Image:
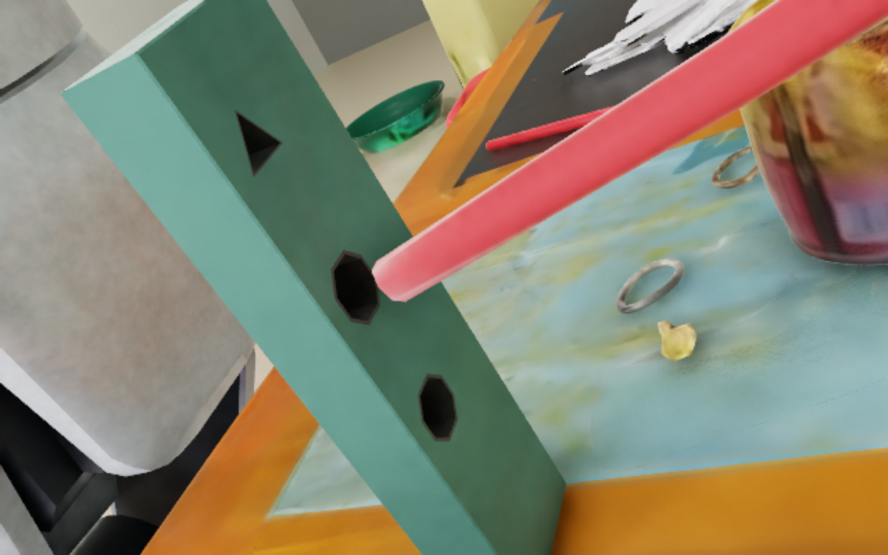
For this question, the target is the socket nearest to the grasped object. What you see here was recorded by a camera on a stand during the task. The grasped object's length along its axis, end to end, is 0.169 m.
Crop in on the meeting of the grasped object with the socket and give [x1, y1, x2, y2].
[290, 140, 570, 420]
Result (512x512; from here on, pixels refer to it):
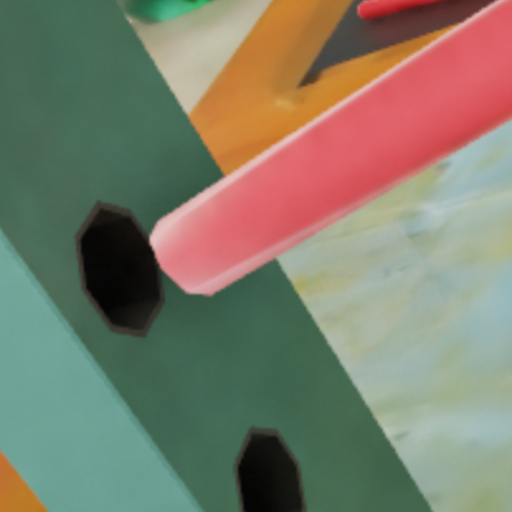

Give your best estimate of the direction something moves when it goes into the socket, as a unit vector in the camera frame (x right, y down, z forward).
[-0.84, 0.22, 0.50]

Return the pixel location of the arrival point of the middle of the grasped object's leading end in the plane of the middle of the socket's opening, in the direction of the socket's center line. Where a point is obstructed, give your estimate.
[116, 277]

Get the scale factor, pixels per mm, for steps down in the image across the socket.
9.0

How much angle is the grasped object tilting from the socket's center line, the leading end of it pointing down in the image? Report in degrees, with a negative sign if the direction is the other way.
14

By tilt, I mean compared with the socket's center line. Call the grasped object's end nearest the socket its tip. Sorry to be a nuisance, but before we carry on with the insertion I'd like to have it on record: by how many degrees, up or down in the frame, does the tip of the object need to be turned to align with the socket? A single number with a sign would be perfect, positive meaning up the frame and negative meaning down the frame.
+14°

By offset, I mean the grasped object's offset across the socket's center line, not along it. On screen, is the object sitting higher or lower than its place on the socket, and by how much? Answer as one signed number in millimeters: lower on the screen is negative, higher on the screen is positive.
-0.7 mm

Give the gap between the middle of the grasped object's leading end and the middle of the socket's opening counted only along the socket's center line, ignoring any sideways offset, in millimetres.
8.9 mm

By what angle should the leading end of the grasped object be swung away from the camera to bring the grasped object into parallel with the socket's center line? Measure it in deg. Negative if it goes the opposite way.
-7

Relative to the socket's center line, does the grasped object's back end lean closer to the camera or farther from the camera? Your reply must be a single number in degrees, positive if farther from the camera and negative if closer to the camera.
-7

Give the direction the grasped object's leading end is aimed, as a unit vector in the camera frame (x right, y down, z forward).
[-0.68, 0.43, 0.59]

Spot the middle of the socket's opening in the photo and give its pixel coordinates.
[121, 269]

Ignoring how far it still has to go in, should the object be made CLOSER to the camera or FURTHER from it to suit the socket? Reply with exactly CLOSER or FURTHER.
FURTHER

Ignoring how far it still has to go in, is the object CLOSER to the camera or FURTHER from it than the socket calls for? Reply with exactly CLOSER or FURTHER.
CLOSER

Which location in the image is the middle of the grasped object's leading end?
[181, 260]

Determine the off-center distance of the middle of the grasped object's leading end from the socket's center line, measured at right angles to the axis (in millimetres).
1.5 mm

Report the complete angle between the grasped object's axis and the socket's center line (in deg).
16°
